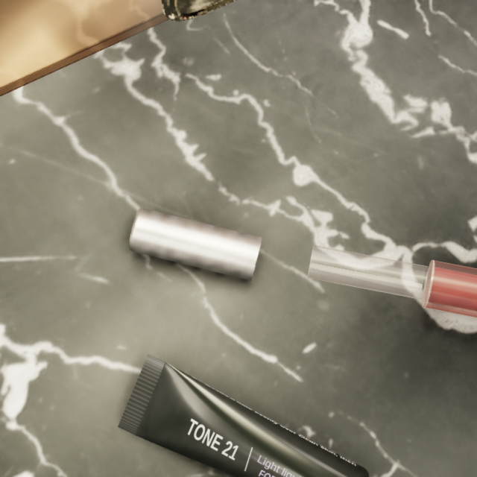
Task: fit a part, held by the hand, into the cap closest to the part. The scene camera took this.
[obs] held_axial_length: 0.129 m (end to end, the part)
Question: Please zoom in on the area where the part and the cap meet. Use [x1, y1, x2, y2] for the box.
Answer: [230, 130, 460, 360]
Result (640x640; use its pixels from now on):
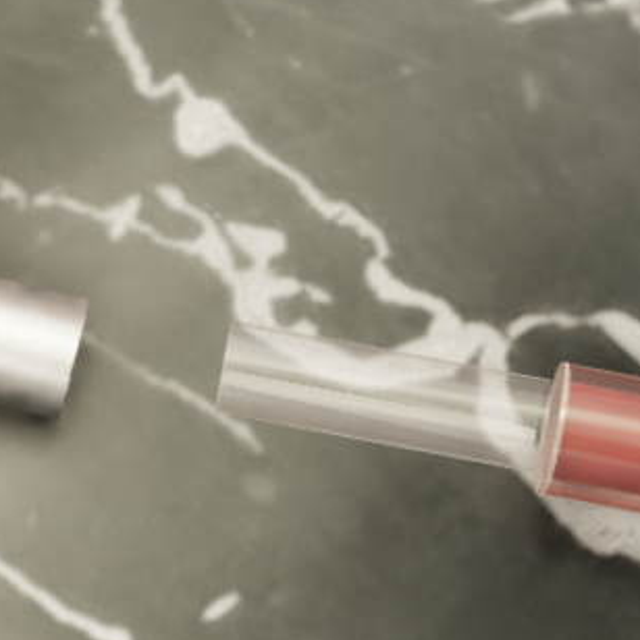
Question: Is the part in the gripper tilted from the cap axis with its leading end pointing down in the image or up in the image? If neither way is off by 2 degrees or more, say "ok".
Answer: Down
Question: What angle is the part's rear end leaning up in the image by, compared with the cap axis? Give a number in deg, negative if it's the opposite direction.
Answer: 3
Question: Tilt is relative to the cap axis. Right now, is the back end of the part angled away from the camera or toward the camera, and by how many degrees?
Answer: Toward the camera, 6 degrees
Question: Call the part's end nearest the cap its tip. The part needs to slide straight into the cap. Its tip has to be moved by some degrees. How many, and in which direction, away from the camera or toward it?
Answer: 6 degrees, toward the camera.
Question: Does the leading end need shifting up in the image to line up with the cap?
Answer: No
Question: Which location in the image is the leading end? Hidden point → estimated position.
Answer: [223, 365]
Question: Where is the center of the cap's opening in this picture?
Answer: [73, 360]
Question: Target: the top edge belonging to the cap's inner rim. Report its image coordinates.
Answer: [86, 308]
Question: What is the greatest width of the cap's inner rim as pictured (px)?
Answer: 104 px
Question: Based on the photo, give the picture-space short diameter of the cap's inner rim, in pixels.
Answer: 3 px
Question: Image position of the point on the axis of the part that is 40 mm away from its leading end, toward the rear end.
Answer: [578, 434]
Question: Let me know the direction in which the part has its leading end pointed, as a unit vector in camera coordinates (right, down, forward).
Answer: [-0.98, -0.19, 0.10]
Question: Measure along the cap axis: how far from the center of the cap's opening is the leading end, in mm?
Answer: 16.5 mm
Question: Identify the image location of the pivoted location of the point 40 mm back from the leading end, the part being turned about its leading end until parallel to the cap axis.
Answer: [568, 451]
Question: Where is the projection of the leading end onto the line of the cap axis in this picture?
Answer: [216, 395]
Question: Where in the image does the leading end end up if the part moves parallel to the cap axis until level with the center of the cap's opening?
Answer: [81, 330]
